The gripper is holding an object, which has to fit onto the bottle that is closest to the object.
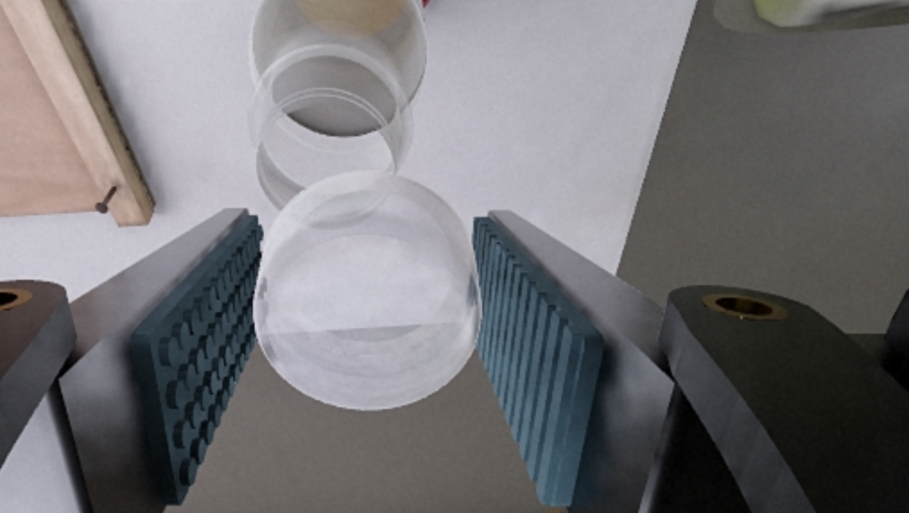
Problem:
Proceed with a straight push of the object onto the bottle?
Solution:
No. Swing the object's rear end 14° farther from the camera, pivoting on its leading end. Shift the object 1.08 cm left and 0.25 cm closer to the camera. Then guide it straight on.
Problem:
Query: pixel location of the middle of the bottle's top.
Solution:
x=326, y=166
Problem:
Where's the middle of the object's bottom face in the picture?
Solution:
x=368, y=273
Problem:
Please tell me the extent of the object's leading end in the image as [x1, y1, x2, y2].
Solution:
[263, 168, 474, 356]
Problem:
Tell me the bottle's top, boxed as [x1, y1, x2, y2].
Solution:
[255, 96, 396, 223]
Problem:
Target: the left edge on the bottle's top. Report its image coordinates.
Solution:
x=254, y=159
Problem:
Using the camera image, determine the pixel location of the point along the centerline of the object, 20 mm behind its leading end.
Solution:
x=367, y=328
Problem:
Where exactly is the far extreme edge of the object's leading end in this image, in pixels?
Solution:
x=359, y=356
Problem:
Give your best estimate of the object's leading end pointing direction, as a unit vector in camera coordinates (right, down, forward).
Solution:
[0.01, -0.59, 0.80]
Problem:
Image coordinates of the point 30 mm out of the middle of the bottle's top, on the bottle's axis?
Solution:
x=316, y=248
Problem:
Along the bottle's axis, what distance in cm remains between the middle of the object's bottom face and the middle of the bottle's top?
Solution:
3.34 cm
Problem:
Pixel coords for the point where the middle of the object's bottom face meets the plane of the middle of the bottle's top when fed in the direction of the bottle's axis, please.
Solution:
x=371, y=180
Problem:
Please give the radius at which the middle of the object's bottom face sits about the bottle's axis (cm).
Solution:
1.10 cm
